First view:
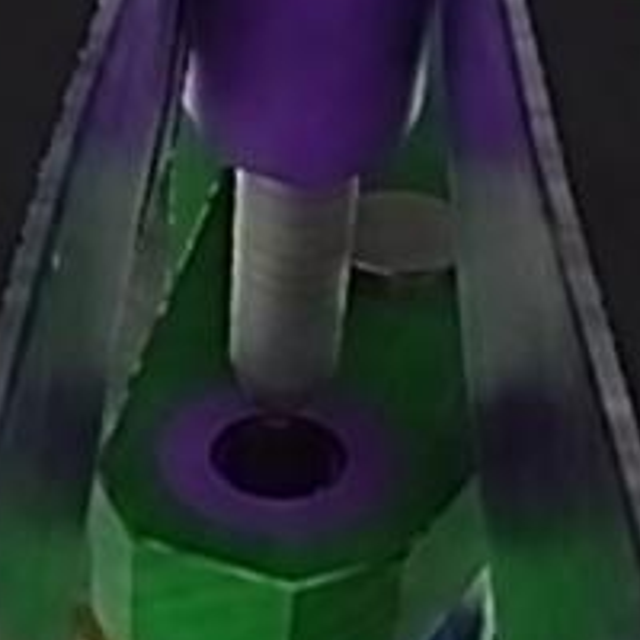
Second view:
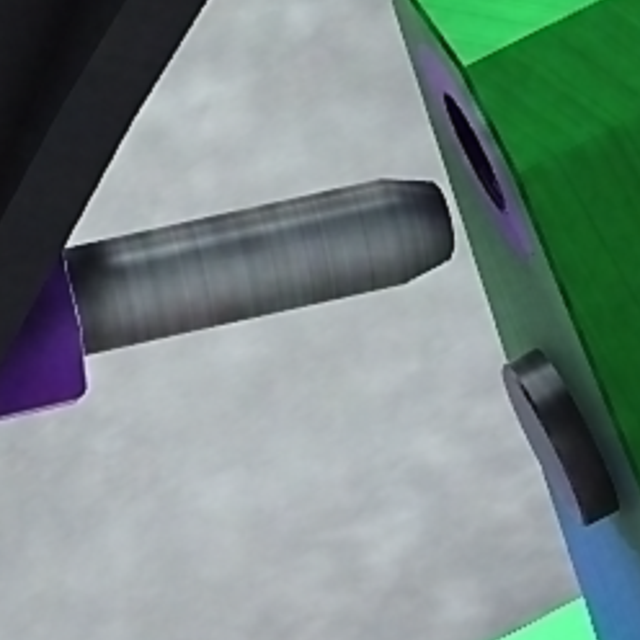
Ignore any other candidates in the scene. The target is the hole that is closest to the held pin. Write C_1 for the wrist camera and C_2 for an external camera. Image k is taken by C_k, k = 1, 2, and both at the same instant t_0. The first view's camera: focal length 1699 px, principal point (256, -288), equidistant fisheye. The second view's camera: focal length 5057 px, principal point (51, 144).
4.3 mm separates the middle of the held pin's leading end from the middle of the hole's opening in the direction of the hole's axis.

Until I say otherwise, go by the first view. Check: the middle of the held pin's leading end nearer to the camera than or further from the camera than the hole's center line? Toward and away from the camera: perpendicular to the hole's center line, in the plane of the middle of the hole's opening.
further

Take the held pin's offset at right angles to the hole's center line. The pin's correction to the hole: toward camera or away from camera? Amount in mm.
Toward camera, 4 mm.

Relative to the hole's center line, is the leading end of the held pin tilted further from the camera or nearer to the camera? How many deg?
further, 16°

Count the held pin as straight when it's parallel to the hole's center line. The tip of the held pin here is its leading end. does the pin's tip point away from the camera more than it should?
yes
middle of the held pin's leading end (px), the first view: (281, 384)
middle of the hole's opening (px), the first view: (278, 456)
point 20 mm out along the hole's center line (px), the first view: (291, 235)
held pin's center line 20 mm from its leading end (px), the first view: (295, 205)
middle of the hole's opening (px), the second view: (476, 152)
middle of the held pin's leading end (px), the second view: (443, 220)
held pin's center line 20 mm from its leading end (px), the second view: (181, 278)
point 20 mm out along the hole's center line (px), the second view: (234, 277)
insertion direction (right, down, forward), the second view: [0.89, -0.46, 0.06]
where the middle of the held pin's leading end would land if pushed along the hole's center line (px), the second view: (495, 193)
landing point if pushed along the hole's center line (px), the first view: (279, 427)
